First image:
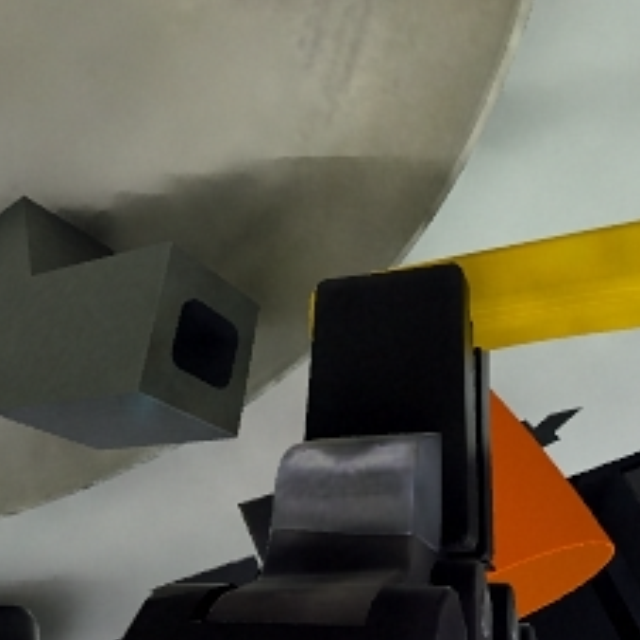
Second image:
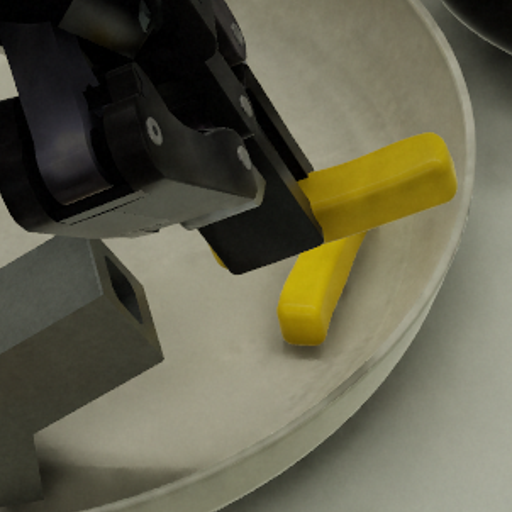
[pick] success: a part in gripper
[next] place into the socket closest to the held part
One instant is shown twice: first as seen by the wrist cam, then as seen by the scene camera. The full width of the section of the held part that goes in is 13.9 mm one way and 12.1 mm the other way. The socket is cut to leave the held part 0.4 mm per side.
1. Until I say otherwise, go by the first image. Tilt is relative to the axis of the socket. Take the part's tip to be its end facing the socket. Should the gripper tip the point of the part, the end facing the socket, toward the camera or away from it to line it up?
Away from it

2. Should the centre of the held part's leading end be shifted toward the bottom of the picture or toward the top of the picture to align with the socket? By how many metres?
0.001 m up

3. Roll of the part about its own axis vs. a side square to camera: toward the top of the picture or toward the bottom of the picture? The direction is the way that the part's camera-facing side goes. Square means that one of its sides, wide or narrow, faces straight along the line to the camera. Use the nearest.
Up
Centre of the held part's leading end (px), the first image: (317, 330)
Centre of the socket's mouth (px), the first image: (207, 344)
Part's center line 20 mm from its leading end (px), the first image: (443, 308)
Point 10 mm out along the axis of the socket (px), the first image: (254, 336)
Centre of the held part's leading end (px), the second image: (209, 240)
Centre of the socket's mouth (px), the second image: (123, 290)
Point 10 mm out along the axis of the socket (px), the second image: (162, 267)
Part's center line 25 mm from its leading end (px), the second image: (319, 205)
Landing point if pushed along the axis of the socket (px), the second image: (123, 290)
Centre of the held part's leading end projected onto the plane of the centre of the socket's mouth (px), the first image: (208, 348)

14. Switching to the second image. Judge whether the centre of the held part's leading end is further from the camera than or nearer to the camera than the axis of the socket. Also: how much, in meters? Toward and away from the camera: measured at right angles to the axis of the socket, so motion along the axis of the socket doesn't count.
0.001 m nearer
